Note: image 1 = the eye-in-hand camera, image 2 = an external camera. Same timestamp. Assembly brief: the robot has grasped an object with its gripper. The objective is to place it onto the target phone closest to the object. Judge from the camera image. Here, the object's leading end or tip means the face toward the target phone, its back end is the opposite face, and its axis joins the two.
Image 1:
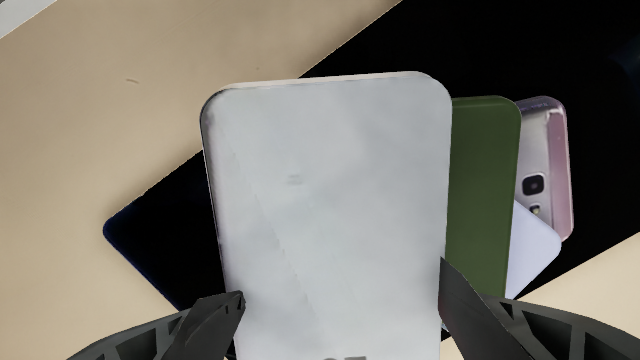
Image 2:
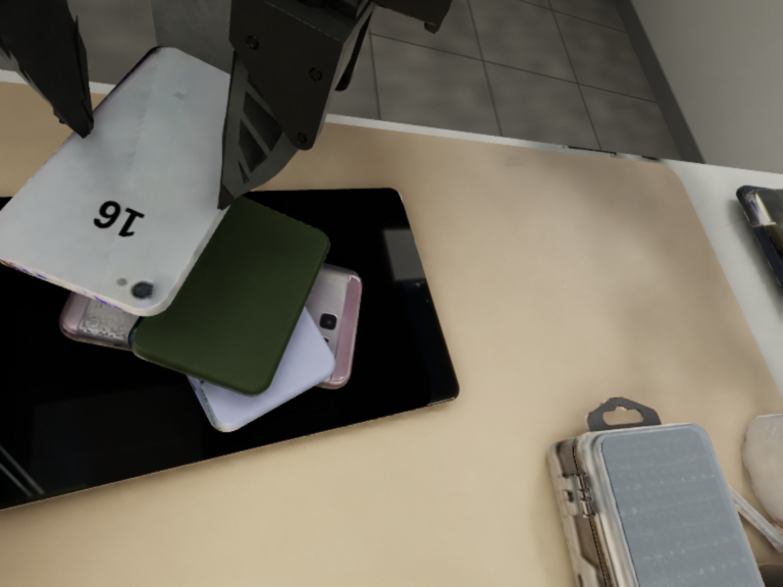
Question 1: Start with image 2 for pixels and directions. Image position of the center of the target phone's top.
[240, 283]

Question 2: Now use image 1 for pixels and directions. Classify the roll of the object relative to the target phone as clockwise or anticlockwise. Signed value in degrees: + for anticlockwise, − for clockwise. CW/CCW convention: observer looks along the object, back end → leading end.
-0.4

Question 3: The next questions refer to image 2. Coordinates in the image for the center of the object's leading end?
[159, 173]

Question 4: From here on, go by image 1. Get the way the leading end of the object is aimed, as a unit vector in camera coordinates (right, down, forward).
[-0.02, -0.37, 0.93]

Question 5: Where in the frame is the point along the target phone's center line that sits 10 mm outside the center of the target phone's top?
[437, 238]

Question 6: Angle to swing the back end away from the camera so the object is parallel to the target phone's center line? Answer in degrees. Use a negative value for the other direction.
-1.3

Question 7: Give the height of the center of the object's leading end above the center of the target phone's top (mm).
47.7

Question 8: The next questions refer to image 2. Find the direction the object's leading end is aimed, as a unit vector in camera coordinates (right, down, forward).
[-0.32, 0.37, 0.87]

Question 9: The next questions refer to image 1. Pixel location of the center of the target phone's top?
[430, 226]

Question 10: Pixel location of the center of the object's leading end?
[333, 275]

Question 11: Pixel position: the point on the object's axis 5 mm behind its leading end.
[334, 285]

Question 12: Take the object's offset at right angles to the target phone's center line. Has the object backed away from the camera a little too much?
No

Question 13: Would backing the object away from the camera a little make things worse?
No

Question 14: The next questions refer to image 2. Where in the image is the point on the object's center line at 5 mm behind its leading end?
[157, 165]

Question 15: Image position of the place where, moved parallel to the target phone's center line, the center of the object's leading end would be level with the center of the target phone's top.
[173, 233]

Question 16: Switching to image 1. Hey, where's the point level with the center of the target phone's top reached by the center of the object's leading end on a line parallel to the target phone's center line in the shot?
[329, 207]

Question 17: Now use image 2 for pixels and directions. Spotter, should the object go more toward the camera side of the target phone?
Yes

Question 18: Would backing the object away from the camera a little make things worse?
Yes

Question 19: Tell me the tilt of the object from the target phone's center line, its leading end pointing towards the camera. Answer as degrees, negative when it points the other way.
-1.3
